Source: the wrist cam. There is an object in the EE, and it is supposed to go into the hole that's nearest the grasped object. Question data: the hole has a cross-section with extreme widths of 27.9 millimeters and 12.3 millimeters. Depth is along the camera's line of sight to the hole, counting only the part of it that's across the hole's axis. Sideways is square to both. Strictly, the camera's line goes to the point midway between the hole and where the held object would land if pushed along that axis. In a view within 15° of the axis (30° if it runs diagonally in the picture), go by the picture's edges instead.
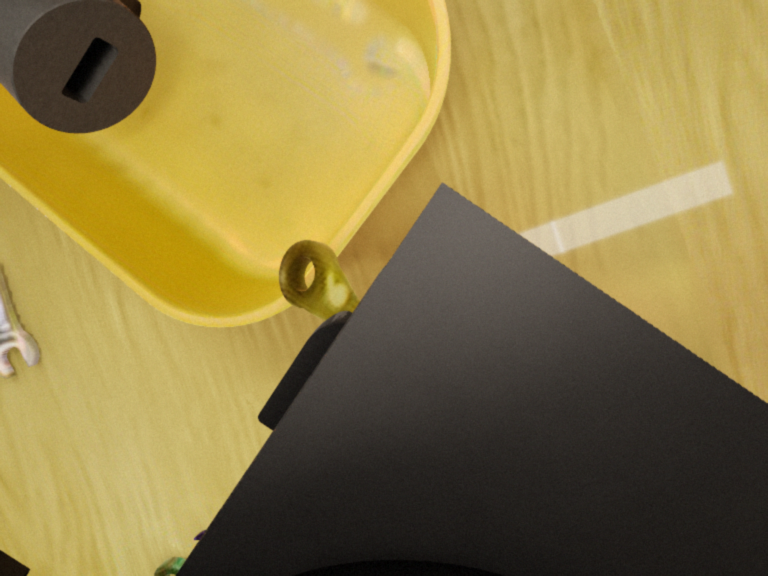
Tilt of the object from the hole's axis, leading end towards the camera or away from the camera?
Away
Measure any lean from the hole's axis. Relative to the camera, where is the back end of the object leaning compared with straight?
Toward the camera
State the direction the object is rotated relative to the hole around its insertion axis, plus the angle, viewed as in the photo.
counterclockwise, 9°
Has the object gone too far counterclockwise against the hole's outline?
Yes
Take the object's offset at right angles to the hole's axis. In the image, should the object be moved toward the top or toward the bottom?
Bottom
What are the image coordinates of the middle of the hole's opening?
[90, 71]
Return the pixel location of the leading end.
[290, 256]
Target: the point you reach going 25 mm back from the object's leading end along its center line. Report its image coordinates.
[333, 298]
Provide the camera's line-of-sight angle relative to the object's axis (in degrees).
50°
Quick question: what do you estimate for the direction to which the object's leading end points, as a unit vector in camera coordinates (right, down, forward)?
[-0.64, -0.57, 0.52]
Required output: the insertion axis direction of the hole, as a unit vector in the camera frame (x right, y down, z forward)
[-0.70, -0.65, 0.30]
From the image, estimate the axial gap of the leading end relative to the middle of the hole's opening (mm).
123 mm
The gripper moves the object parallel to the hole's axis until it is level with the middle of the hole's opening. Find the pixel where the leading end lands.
[97, 66]
